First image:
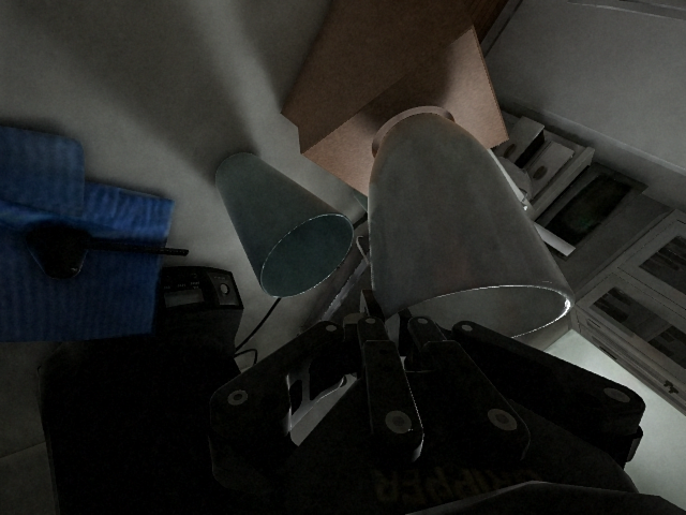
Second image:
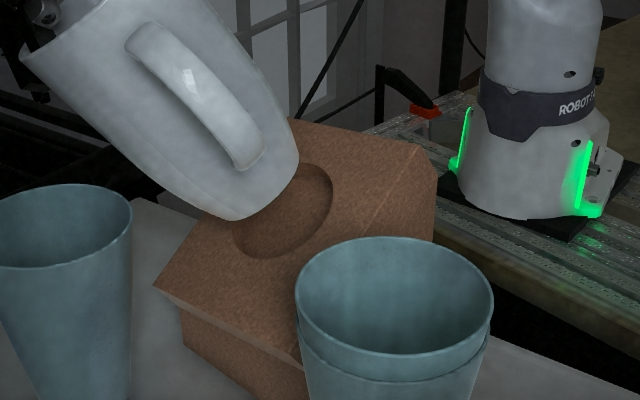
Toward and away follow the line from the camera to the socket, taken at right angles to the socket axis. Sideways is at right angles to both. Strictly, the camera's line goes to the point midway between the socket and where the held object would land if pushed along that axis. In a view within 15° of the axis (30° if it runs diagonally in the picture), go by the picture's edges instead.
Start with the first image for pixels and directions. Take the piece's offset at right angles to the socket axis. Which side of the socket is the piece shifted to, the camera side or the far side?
The camera side, 10.9 mm.

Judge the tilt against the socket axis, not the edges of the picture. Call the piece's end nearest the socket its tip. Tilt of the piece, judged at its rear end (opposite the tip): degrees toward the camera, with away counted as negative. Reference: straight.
13.2°

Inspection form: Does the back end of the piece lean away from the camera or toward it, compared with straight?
The back end leans 13.2° toward the camera.

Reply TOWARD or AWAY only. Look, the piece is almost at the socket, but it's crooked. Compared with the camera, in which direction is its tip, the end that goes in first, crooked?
AWAY
